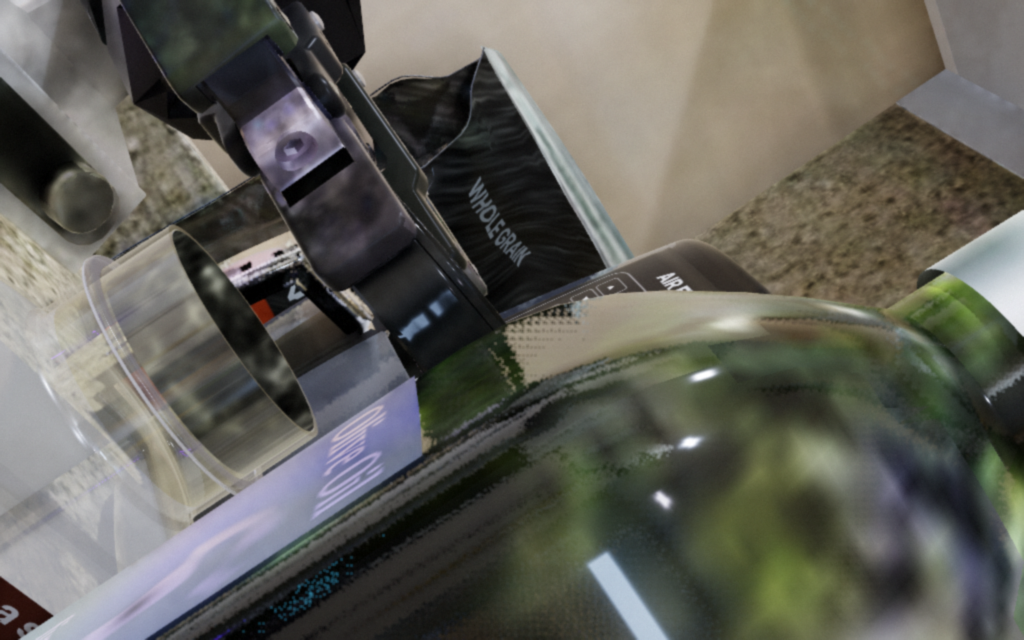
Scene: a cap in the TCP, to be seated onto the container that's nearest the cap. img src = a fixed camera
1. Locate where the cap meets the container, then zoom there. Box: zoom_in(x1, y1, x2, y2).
zoom_in(60, 70, 570, 580)
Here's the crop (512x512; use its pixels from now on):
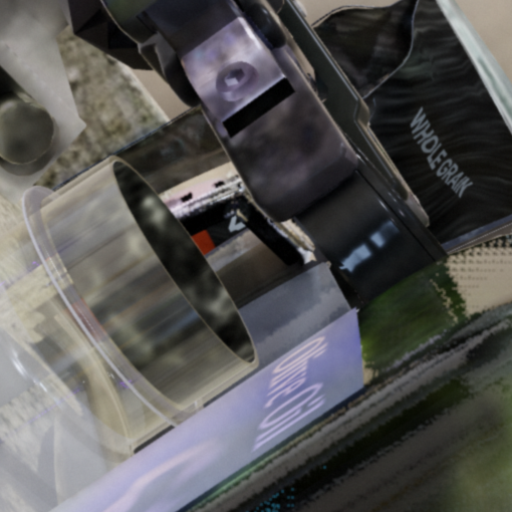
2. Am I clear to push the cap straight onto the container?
No. Swing the cap's back end 7° toward the bottom of the picture and 2° to the near side, pivoting on its leading end. Shift the cap 0.0141 m toward the top of the picture and 0.0311 m to the near side. Then slide it straight on.
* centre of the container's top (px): (186, 261)
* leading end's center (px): (324, 249)
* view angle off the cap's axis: 88°
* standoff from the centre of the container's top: 0.0221 m
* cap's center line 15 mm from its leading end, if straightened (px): (379, 212)
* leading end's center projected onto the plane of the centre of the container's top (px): (242, 304)
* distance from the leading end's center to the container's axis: 0.0341 m
